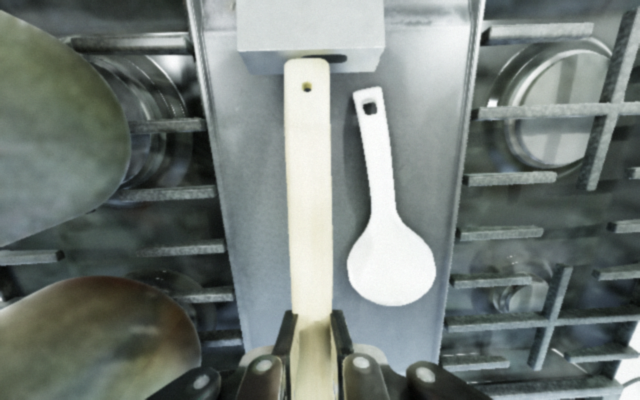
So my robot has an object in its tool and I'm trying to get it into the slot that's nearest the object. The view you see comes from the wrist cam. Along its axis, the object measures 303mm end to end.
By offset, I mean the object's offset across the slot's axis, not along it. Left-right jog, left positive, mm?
-10 mm
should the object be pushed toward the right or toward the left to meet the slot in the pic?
toward the right
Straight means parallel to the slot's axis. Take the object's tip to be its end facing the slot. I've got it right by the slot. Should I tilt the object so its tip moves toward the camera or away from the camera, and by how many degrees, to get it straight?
Tip toward the camera, 5°
